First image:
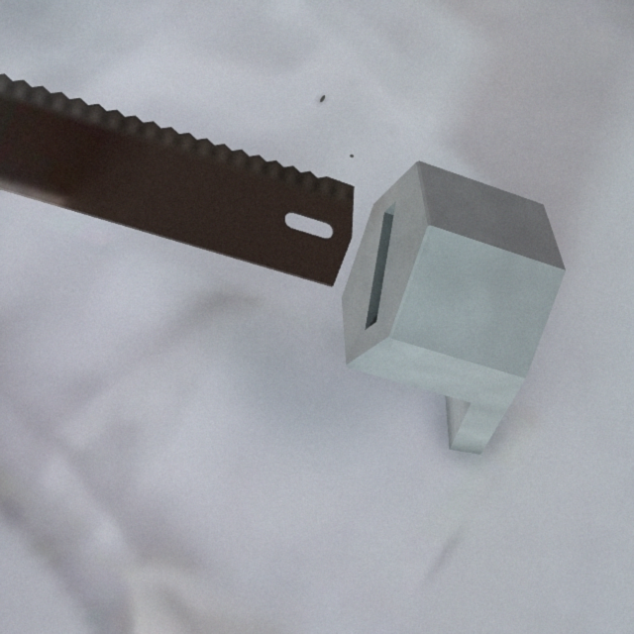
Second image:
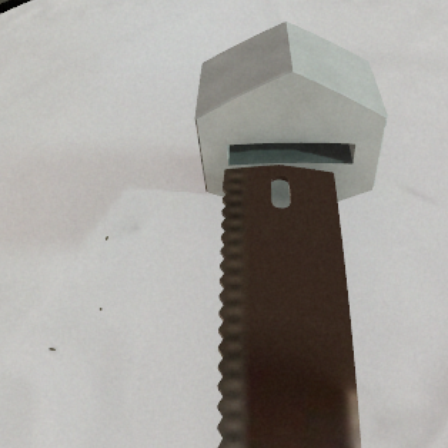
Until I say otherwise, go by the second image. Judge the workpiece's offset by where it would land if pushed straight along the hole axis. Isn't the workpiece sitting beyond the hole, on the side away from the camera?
No
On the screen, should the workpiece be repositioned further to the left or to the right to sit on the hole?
It should be repositioned further to the right.
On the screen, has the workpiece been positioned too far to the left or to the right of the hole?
It has been positioned too far to the left.
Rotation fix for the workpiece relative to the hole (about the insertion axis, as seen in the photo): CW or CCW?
CCW
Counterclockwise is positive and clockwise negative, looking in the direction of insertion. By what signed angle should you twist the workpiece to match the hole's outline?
+4°
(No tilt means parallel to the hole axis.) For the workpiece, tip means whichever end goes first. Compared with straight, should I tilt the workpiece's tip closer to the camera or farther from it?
Farther from the camera.
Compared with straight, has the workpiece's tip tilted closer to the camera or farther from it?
Closer to the camera.
